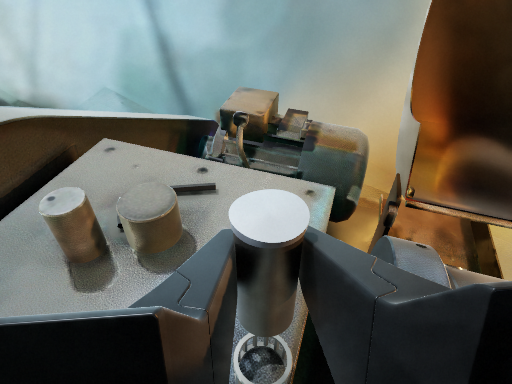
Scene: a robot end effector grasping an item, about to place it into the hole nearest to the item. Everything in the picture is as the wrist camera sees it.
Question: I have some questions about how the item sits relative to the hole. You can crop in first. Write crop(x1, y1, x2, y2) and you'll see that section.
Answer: crop(130, 124, 390, 384)
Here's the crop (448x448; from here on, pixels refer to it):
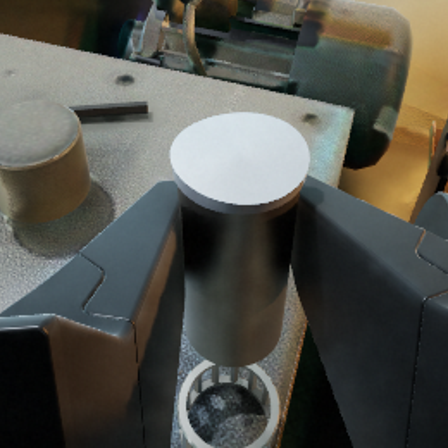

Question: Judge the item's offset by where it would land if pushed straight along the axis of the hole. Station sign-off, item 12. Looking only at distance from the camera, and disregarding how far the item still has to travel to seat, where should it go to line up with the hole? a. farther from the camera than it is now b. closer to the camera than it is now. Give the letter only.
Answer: b

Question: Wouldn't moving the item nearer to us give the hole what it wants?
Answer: Yes

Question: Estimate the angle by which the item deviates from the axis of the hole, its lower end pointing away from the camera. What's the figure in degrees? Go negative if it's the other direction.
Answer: -4

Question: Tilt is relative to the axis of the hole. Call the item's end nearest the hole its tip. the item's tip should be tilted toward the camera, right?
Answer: no

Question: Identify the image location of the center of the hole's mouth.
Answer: (228, 403)

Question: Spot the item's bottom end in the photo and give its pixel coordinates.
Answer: (233, 322)

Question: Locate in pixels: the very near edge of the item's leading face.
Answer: (229, 369)

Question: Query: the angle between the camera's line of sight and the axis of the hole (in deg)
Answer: 22°

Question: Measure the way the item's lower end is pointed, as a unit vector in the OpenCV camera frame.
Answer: [0.00, 0.80, 0.61]

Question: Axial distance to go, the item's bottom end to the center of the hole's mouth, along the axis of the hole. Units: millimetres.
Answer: 34 mm

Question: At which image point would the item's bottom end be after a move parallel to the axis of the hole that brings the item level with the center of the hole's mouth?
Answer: (228, 394)

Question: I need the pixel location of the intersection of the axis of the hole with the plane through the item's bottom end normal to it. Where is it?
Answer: (233, 332)
